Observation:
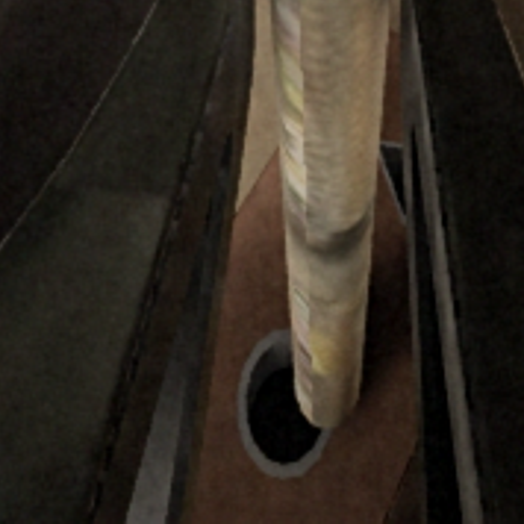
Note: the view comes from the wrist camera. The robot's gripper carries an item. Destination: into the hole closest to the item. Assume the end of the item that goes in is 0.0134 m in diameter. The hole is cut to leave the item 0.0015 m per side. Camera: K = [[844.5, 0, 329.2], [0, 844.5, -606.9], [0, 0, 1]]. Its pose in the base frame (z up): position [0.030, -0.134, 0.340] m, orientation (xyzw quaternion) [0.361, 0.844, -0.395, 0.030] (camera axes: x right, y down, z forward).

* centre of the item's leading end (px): [327, 378]
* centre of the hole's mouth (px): [286, 399]
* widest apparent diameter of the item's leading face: 98 px
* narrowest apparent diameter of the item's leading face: 65 px
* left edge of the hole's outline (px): [245, 399]
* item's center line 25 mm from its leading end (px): [328, 343]
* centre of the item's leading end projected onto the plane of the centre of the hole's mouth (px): [327, 379]
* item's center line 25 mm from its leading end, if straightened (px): [329, 345]
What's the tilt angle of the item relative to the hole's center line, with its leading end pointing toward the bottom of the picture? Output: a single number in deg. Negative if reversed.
1
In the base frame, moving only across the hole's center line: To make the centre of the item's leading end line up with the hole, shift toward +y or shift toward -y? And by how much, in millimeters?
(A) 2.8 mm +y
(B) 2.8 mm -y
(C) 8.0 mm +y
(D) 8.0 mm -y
B
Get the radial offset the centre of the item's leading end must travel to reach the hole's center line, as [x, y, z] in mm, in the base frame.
[7.6, -2.8, 3.6]
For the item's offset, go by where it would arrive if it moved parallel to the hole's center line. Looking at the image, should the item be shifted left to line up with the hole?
Yes
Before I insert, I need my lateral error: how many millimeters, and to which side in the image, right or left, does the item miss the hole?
8.5 mm, right
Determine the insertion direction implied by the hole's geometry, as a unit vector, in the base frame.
[0.43, 0.00, -0.90]
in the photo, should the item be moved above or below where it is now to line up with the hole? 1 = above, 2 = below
2
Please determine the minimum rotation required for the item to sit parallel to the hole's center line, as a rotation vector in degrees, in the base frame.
[-1, 0, 0]
